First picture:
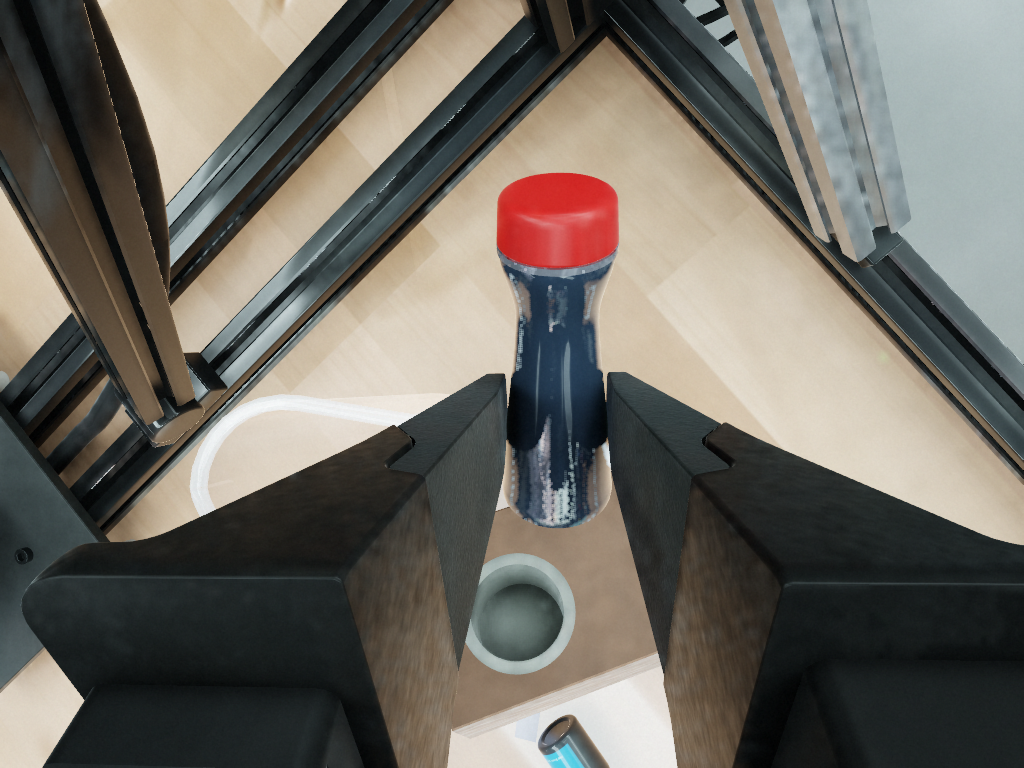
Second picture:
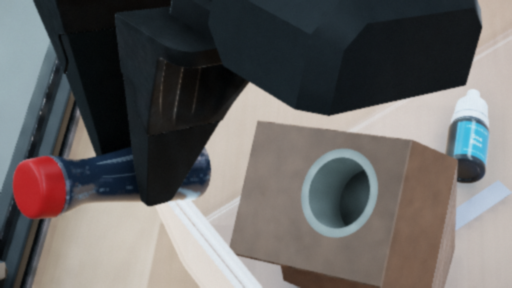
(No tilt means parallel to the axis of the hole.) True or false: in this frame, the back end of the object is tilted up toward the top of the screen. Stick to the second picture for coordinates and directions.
False

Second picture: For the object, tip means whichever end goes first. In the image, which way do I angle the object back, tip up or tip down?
Tip down

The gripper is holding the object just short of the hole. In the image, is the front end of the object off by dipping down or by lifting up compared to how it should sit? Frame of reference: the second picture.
up

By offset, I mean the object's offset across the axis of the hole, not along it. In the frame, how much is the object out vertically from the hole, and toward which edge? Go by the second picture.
6.8 mm, toward the bottom edge

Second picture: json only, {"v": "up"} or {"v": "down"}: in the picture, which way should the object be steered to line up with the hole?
{"v": "up"}

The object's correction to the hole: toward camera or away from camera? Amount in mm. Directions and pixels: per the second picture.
Toward camera, 14.8 mm.

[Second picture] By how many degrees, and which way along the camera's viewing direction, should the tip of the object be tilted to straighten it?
6° away from the camera
